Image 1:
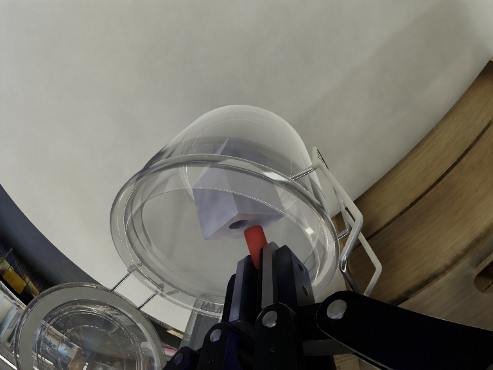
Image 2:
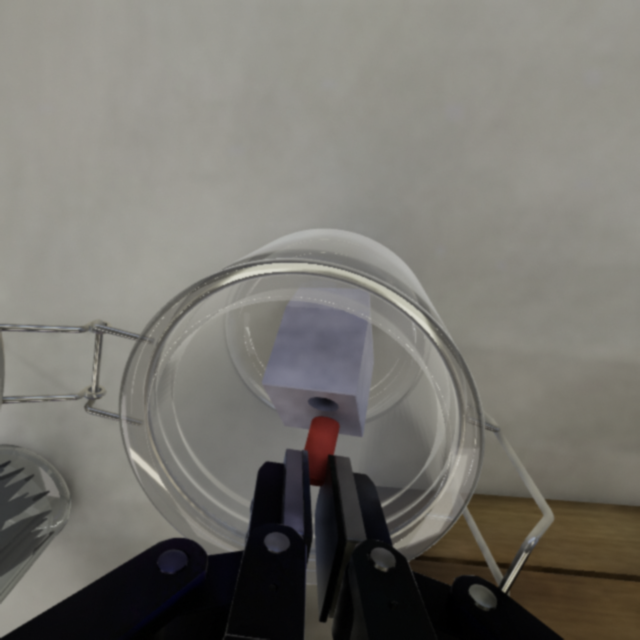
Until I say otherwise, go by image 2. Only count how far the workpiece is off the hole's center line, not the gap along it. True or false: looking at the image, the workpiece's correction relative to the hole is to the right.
False
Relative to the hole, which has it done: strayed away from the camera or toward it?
away
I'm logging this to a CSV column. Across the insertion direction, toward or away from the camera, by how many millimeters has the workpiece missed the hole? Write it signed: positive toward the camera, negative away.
-7
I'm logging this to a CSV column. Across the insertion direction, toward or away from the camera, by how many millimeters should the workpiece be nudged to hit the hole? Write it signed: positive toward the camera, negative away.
7
